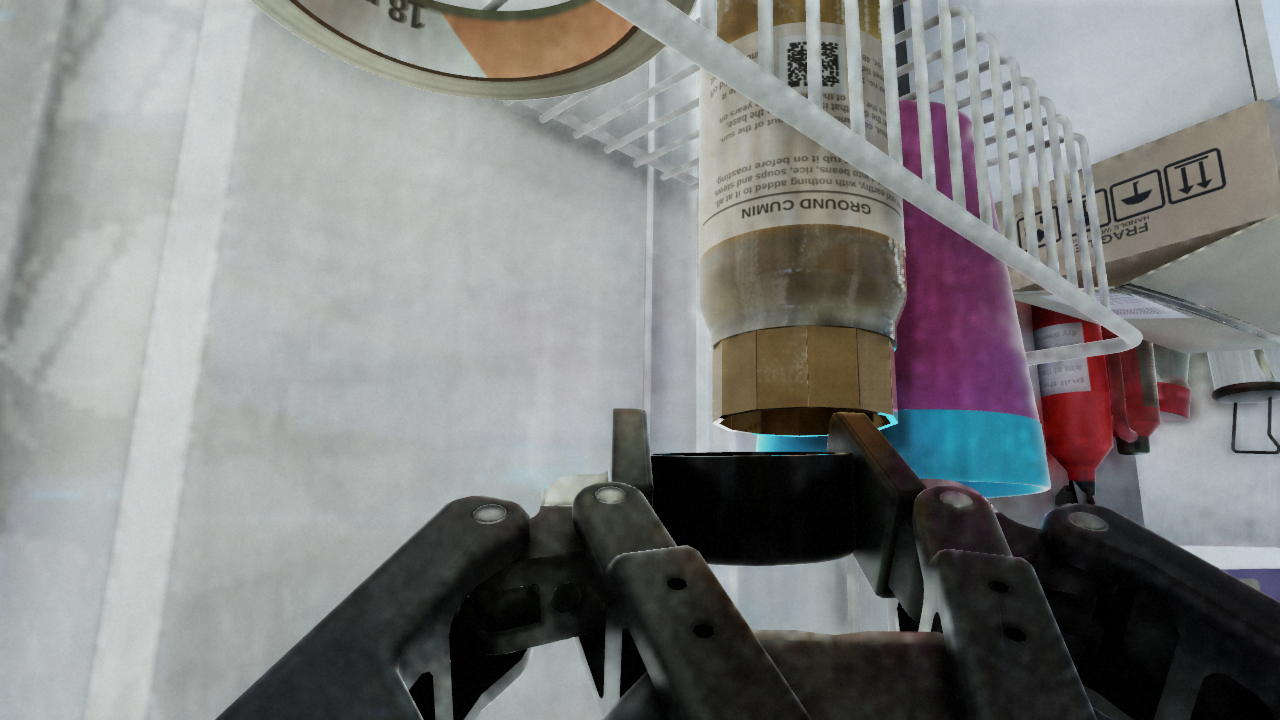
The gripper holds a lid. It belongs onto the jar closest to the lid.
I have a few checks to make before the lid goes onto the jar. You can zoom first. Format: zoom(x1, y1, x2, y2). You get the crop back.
zoom(450, 140, 1030, 720)
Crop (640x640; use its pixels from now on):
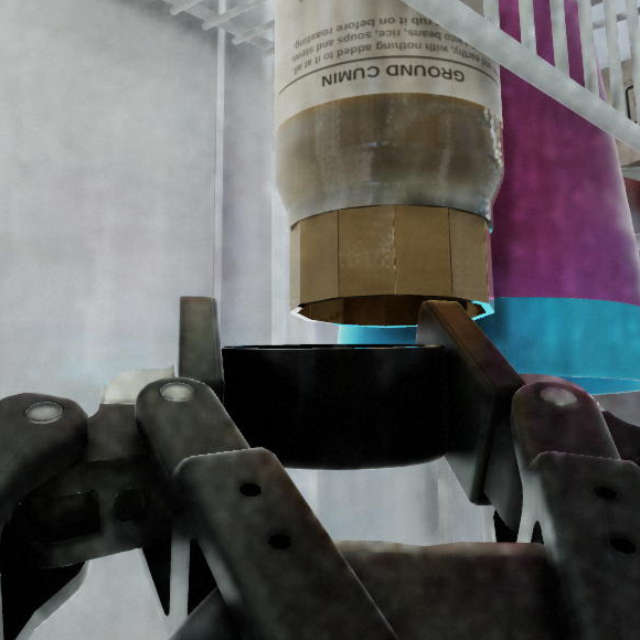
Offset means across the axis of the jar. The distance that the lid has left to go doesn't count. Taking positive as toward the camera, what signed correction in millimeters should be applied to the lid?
-2.8 mm
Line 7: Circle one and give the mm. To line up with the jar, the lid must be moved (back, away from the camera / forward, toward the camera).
Back, away from the camera, 2.8 mm
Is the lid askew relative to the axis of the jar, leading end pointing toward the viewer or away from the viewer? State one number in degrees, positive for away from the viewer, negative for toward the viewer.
-7.8
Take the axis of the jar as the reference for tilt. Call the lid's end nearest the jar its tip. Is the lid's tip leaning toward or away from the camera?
It's leaning toward the camera.
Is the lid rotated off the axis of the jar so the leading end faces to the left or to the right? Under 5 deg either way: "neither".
neither
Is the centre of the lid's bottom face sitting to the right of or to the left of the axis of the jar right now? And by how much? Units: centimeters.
Left, 1.25 cm
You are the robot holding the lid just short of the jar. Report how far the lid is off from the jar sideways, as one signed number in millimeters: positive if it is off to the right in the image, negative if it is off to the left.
-12.5 mm
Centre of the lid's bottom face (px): (324, 346)
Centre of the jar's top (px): (391, 313)
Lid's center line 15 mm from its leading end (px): (326, 427)
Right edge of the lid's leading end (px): (445, 345)
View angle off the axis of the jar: 81.2 deg
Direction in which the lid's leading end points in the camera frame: [-0.01, -0.99, 0.10]
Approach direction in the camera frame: [0.03, -0.97, 0.23]
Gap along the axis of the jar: 0.66 cm
